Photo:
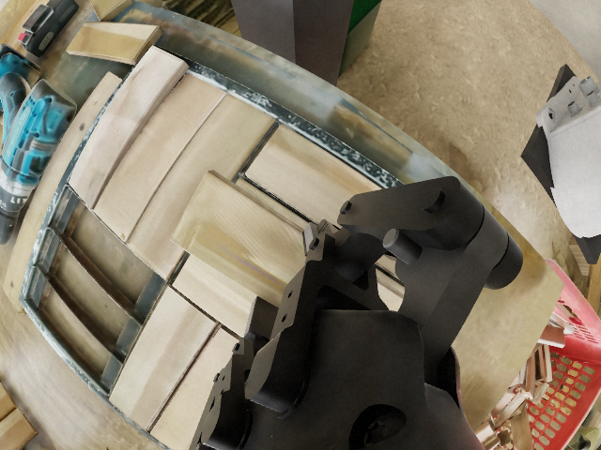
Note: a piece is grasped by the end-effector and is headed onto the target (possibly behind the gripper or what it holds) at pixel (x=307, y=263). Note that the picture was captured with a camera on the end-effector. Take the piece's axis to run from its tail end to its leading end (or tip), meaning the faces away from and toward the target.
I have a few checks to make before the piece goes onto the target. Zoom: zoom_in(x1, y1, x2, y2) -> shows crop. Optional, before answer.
zoom_in(180, 90, 510, 420)
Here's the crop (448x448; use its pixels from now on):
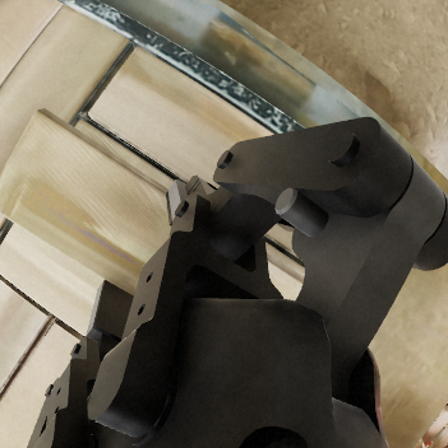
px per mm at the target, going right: 2.0
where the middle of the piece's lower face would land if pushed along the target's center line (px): [165, 241]
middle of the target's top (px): [172, 235]
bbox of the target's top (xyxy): [30, 117, 313, 346]
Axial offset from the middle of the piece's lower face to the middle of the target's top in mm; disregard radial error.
Can't tell exactly from nearly end-on: about 11 to 30 mm. A look from the side would help.
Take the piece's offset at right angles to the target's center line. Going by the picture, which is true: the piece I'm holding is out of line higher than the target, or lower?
lower
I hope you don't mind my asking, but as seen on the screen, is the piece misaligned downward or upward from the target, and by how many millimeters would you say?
Downward, 3 mm
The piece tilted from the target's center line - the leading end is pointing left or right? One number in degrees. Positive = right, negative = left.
-2
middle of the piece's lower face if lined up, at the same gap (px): [173, 241]
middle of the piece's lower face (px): [165, 247]
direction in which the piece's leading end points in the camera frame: [-0.02, -0.25, 0.97]
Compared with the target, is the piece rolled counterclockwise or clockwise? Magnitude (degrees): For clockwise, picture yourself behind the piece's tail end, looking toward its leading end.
0°
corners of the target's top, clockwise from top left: [80, 117], [313, 273], [262, 346], [30, 192]
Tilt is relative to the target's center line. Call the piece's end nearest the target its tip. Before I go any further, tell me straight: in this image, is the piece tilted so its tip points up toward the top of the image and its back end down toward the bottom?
Yes
